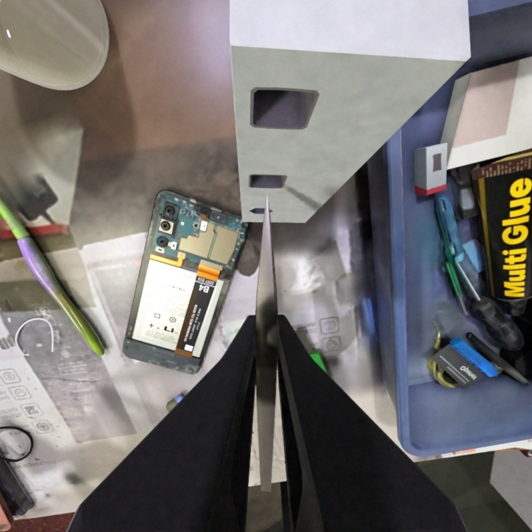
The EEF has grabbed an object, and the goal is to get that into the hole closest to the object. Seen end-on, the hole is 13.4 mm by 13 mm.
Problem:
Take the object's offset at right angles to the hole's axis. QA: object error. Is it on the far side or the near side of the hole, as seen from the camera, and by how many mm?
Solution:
Near side, 4.7 mm
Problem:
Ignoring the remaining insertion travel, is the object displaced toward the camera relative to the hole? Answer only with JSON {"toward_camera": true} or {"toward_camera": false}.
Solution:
{"toward_camera": true}
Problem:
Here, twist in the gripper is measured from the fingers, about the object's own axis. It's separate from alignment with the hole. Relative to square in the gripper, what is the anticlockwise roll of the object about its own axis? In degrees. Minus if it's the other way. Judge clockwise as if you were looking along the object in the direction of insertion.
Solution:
7
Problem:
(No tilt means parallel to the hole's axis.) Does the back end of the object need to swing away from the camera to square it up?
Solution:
No
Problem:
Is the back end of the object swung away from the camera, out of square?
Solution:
Yes
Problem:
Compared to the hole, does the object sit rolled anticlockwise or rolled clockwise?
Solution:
anticlockwise
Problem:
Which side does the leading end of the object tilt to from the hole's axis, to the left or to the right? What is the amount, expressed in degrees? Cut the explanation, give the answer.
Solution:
right, 1°
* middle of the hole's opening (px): [267, 181]
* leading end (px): [267, 195]
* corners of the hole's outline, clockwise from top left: [250, 174], [286, 175], [281, 188], [250, 187]
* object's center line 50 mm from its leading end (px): [266, 318]
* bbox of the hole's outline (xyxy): [250, 174, 286, 188]
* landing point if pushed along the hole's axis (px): [267, 177]
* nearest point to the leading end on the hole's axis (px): [267, 199]
